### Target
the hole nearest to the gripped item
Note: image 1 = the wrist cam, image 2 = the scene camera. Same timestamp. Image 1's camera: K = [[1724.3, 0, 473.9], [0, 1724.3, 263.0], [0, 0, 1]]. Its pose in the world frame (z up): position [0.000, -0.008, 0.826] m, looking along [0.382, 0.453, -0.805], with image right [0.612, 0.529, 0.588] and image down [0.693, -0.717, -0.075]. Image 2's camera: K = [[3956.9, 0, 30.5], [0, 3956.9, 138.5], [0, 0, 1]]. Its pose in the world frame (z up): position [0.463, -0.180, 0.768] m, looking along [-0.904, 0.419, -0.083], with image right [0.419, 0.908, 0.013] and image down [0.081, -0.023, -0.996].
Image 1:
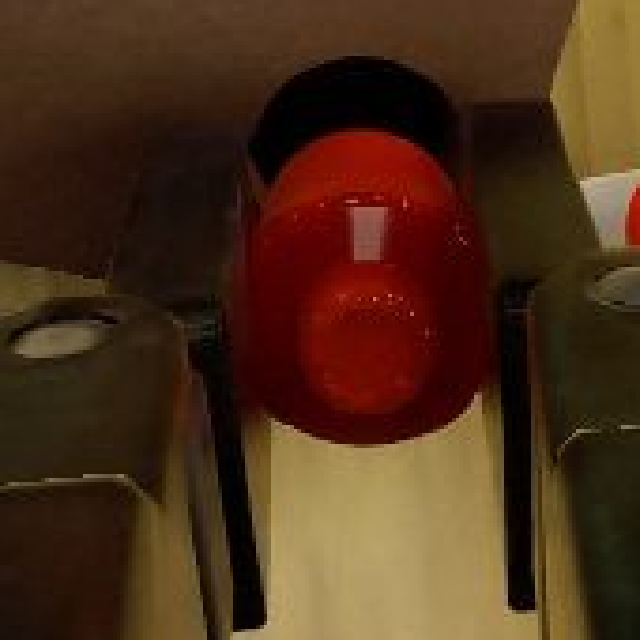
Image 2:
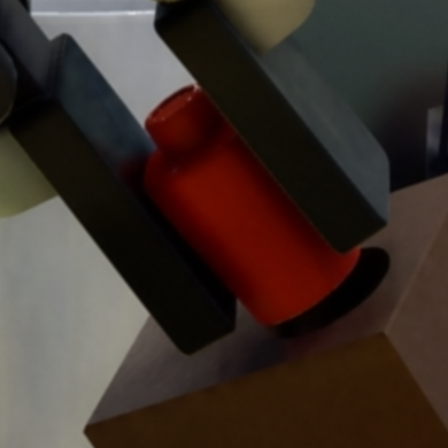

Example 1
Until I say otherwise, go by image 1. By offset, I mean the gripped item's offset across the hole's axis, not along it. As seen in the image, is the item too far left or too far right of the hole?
Too far left
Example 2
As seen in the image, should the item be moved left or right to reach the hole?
Right
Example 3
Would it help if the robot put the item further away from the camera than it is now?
No
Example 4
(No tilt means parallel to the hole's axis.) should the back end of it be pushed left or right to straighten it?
right
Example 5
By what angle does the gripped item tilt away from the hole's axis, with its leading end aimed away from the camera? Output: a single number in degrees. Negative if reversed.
4
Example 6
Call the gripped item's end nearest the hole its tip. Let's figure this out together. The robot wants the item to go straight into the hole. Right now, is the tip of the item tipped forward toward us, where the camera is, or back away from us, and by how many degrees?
Back away from us, 4 degrees.
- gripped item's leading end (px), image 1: (362, 222)
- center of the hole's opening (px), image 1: (360, 164)
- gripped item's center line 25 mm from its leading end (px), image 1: (366, 333)
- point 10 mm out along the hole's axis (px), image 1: (373, 205)
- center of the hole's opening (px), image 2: (327, 292)
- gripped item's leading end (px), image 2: (309, 285)
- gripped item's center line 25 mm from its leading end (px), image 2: (189, 126)
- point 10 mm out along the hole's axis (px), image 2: (285, 228)
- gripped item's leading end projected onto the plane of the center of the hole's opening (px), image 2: (323, 307)
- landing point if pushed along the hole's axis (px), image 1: (358, 207)
